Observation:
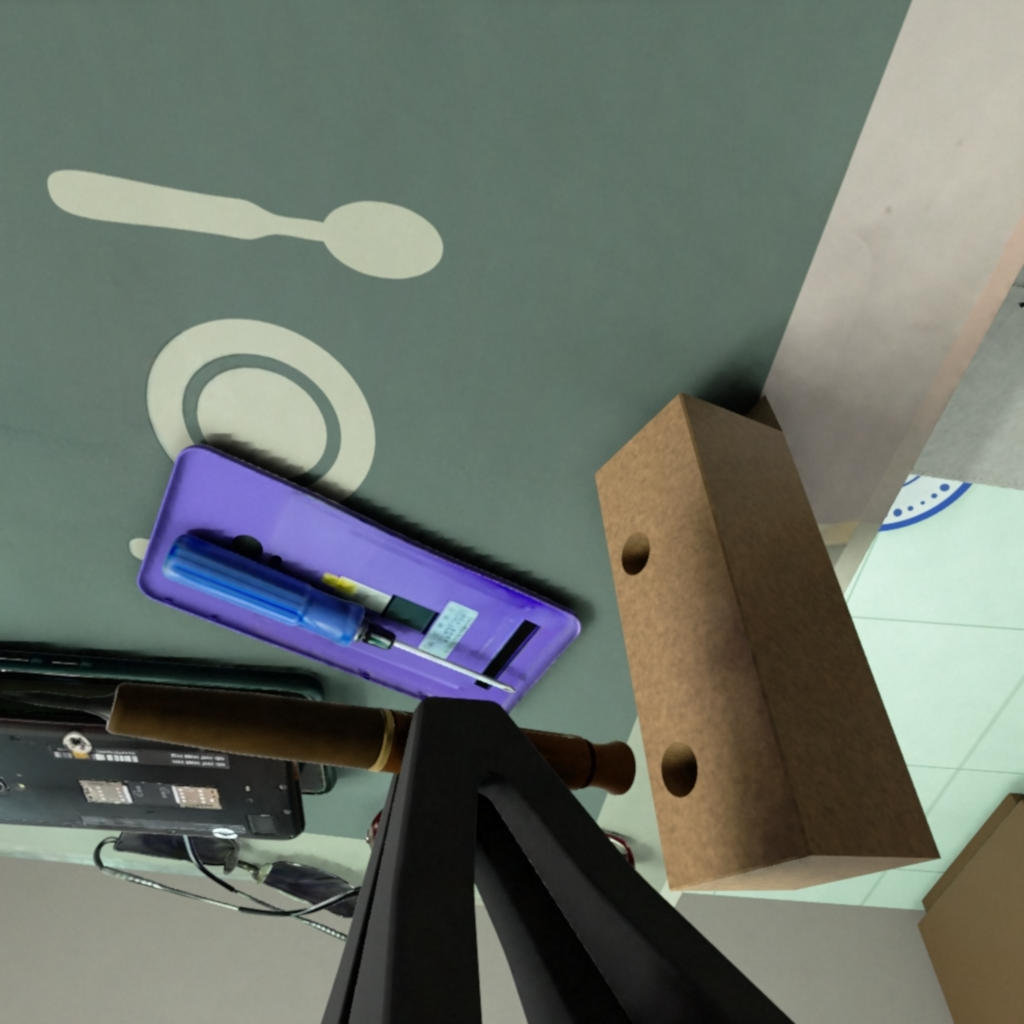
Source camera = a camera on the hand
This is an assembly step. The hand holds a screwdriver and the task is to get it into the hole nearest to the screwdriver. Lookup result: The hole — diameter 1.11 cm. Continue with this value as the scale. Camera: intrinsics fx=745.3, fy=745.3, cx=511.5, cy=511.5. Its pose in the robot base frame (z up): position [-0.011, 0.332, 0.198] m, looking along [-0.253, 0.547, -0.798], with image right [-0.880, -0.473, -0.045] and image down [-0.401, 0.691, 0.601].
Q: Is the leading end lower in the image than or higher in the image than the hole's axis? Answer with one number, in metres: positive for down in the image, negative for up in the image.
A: 0.0008
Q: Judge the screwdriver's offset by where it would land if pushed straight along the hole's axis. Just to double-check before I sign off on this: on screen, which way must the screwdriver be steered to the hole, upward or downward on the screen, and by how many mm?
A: Upward, 0.8 mm
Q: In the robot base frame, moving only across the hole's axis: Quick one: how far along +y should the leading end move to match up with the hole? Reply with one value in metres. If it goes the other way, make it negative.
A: 0.0076
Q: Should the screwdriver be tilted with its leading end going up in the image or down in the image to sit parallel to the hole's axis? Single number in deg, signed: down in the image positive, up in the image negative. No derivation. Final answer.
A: -1
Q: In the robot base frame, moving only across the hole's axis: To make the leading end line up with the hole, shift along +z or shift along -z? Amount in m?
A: -z, 0.0054 m
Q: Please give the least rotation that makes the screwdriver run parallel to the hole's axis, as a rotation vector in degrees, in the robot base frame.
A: [0, -1, 1]
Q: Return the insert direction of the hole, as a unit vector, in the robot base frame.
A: [-0.96, 0.00, -0.27]
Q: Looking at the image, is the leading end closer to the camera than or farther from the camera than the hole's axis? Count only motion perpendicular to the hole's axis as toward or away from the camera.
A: Closer
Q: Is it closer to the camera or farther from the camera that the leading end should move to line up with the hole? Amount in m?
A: Farther, 0.0094 m
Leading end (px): [621, 768]
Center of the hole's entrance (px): [678, 769]
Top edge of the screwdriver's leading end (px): [622, 741]
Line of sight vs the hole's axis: 48°
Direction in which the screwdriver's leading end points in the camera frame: [0.86, 0.25, 0.45]
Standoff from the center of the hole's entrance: 0.0225 m
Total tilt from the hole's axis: 1°
